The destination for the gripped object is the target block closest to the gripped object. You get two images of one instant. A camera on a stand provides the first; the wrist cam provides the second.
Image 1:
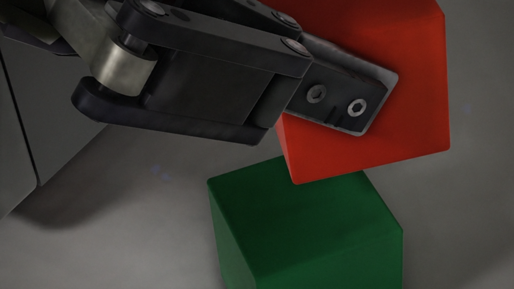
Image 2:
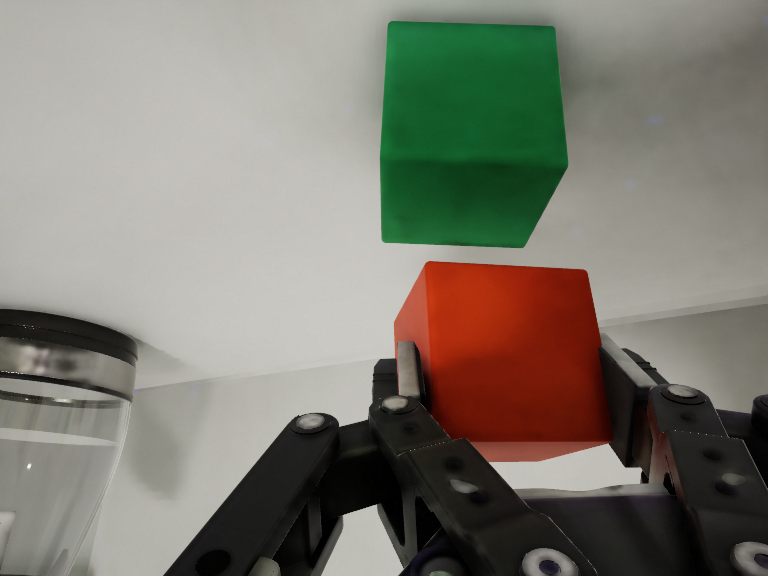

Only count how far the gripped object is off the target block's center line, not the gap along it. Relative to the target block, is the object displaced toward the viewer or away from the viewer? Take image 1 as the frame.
Away from the viewer
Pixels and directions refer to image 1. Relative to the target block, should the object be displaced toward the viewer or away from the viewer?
Toward the viewer
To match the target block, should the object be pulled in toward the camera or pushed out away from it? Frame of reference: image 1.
Pulled in
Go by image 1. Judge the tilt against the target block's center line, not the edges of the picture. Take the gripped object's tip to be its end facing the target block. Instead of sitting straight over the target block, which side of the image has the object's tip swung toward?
Right
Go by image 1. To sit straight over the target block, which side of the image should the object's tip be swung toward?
Left
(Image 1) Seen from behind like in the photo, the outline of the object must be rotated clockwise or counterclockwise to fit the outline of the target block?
counterclockwise
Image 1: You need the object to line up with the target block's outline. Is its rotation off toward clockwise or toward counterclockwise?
It's off toward clockwise.
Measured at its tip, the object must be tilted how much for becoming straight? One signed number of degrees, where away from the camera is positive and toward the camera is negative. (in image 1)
+3°
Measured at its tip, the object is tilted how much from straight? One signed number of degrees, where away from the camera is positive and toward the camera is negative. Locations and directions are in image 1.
-3°
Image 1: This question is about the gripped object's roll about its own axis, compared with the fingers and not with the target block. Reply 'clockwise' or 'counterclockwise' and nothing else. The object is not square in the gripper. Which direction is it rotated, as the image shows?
clockwise
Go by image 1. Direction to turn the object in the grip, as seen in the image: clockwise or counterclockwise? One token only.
counterclockwise
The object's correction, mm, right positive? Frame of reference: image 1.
-18.0 mm
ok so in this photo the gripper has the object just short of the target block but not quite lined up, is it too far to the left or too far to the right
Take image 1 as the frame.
too far to the right
